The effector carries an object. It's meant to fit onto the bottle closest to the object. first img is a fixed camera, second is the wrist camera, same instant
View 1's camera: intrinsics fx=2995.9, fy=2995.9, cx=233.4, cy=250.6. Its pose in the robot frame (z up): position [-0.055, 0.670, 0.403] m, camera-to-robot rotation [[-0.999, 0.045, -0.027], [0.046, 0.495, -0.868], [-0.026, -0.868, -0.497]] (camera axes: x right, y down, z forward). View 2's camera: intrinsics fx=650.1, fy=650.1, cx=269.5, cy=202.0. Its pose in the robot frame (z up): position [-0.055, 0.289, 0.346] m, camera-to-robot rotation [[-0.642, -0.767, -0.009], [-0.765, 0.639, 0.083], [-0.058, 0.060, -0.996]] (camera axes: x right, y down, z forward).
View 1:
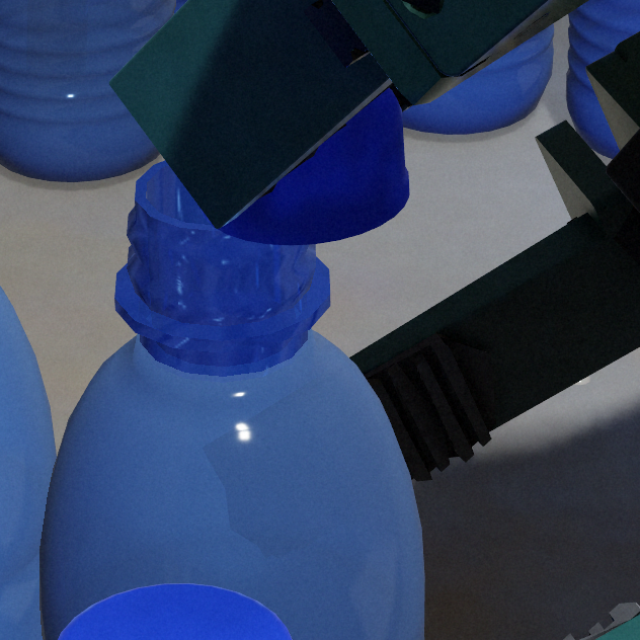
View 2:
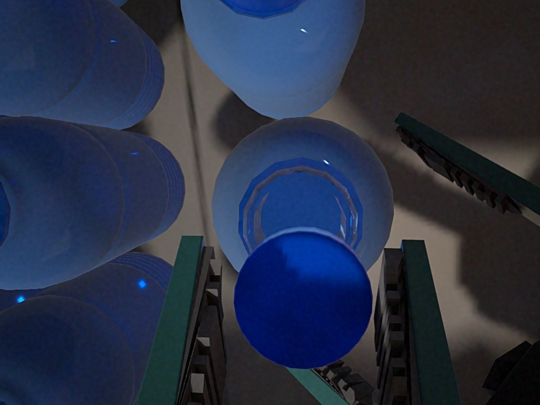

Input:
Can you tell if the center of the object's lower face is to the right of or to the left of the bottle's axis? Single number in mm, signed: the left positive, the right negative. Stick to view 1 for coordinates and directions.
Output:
-11.9

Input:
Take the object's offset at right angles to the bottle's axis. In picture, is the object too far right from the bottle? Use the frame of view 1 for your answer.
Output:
Yes

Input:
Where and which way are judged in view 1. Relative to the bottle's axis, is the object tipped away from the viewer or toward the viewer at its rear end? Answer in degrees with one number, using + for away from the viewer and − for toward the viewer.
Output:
2

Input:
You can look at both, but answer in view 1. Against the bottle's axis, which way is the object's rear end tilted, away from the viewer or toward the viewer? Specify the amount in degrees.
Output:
away, 2°

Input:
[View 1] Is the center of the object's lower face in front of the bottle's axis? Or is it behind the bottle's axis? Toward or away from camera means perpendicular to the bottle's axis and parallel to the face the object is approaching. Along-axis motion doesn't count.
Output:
in front

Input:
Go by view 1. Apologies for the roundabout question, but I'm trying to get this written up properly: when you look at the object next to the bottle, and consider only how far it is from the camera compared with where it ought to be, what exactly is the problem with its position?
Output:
It's too close to the camera
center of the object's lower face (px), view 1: [304, 196]
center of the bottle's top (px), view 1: [219, 188]
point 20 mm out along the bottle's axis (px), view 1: [215, 61]
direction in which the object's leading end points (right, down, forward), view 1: [0.08, 0.88, 0.46]
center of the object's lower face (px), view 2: [303, 292]
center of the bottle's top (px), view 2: [299, 226]
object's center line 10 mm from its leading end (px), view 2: [302, 298]
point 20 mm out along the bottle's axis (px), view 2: [298, 236]
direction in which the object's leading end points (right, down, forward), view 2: [0.06, 0.01, 1.00]
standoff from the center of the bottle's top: 2.8 mm
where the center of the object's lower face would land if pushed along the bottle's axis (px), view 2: [303, 289]
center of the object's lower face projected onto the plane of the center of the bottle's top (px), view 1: [304, 214]

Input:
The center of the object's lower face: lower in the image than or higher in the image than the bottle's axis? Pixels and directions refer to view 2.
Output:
lower

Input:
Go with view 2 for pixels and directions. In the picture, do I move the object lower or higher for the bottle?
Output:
Move it higher in the picture.

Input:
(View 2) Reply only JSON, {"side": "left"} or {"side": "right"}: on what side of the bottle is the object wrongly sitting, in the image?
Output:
{"side": "right"}

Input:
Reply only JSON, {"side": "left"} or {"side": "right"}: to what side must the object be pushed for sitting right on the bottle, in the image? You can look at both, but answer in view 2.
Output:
{"side": "left"}
